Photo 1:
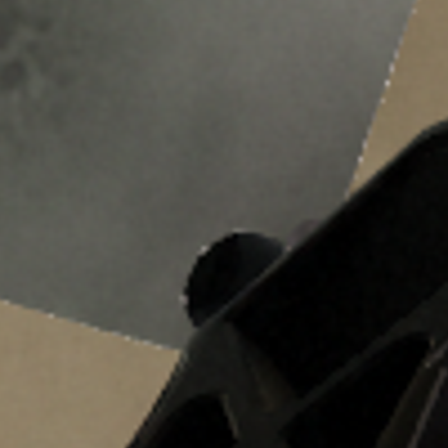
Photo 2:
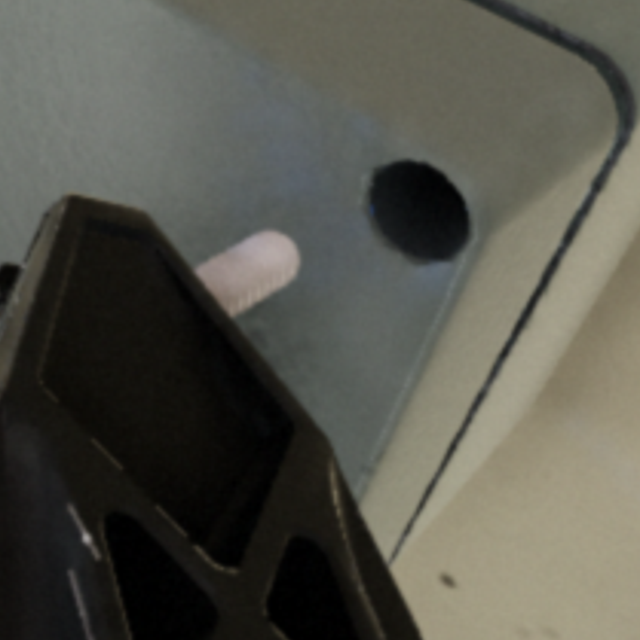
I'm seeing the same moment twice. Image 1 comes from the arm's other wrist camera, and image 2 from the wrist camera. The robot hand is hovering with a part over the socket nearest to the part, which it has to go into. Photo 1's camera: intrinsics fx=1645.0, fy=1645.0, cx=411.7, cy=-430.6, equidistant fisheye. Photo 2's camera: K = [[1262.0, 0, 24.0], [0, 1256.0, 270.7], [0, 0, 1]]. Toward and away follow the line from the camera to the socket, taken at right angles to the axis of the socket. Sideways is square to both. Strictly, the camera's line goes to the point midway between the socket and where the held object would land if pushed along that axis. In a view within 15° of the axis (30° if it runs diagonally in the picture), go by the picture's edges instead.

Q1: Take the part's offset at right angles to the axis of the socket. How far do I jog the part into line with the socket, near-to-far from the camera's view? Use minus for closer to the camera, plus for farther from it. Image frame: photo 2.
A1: -3.7 mm
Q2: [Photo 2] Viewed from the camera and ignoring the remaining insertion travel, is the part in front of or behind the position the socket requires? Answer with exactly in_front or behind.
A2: behind
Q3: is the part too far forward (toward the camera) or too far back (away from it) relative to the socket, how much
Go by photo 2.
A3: too far back, 3.7 mm
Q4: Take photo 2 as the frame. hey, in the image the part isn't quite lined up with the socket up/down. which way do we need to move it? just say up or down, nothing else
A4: down
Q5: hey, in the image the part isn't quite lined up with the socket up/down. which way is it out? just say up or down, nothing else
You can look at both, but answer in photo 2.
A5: up
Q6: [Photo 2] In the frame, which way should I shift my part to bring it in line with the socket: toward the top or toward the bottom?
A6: bottom
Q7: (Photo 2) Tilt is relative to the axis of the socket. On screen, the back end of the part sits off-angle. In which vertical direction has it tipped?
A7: Up
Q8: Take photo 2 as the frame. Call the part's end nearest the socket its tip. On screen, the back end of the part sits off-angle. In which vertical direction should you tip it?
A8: Down
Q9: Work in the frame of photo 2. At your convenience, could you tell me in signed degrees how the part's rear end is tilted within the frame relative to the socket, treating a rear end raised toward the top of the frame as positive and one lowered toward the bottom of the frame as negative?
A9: +5°
